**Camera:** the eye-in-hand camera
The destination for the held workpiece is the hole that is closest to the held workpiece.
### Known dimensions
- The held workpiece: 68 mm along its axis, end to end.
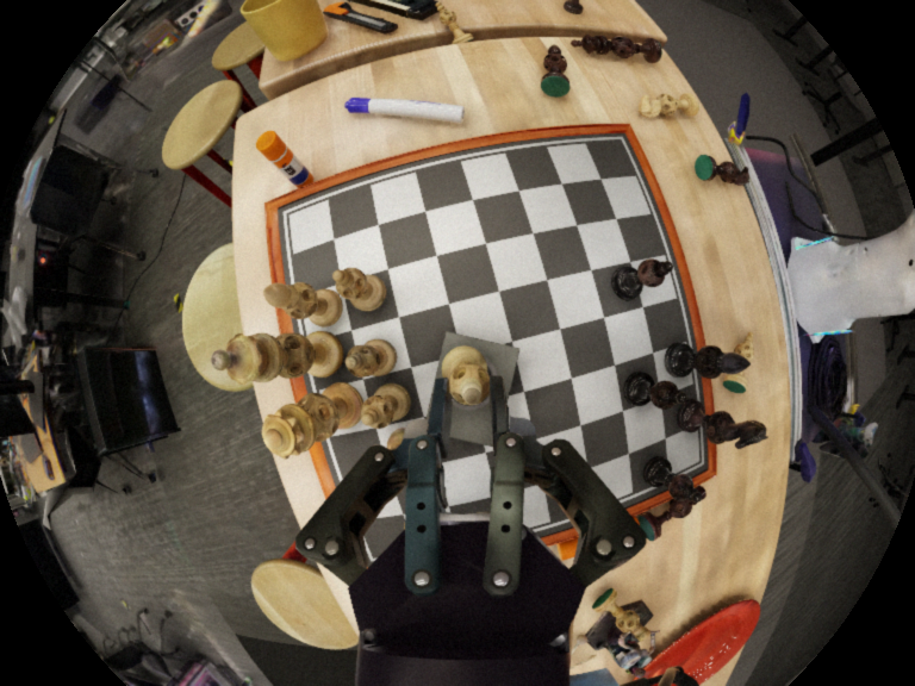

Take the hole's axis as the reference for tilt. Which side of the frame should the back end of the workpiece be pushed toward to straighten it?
Left

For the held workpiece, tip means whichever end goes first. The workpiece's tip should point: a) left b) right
b

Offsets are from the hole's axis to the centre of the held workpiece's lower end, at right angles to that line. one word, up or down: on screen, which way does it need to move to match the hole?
down

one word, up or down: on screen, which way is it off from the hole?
up

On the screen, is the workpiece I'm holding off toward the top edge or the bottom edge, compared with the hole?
top

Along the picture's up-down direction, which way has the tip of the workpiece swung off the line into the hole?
Upward

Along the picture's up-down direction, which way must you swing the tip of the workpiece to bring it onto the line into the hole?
Downward

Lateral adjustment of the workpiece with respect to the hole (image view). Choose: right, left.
Right

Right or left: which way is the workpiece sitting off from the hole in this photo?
left
